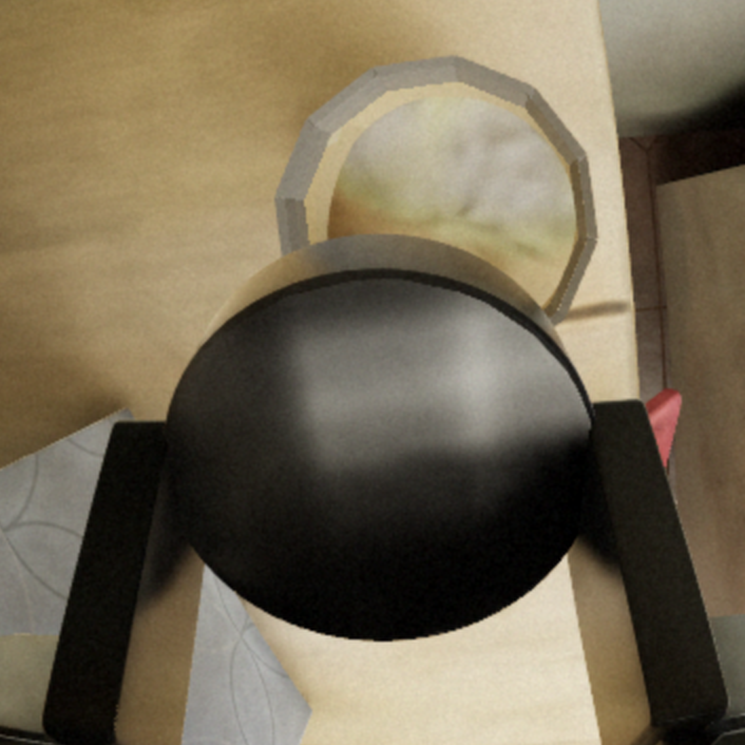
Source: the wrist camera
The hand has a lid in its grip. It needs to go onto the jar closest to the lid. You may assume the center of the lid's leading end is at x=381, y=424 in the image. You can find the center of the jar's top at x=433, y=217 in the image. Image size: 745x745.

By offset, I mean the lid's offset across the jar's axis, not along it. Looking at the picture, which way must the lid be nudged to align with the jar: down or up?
Up

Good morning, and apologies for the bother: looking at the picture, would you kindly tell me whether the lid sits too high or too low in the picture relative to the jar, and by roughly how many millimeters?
Too low, by 25.7 mm

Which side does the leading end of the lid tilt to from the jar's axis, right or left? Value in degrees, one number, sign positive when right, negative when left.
-8

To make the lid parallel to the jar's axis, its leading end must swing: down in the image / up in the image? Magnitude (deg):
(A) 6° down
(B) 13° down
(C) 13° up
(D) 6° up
B

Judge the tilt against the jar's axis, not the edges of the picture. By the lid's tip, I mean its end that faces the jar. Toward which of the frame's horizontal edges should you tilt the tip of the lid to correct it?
Toward the bottom edge

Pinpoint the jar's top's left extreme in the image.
x=273, y=218

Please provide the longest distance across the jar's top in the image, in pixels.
326

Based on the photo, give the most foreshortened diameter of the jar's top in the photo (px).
317

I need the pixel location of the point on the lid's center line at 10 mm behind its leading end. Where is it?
x=380, y=465

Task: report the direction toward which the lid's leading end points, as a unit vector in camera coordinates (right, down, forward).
[-0.04, -0.25, 0.97]

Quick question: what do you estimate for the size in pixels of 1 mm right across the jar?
7.7

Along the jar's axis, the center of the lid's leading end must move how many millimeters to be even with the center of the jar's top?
Hard to tell from nearly end-on: roughly 4 to 15 mm. A look from the side would help.

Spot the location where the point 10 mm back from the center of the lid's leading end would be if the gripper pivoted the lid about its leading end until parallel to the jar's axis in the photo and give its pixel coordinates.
x=368, y=447

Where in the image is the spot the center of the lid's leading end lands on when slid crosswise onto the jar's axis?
x=429, y=216

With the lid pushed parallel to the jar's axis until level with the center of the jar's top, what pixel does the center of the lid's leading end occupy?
x=388, y=411
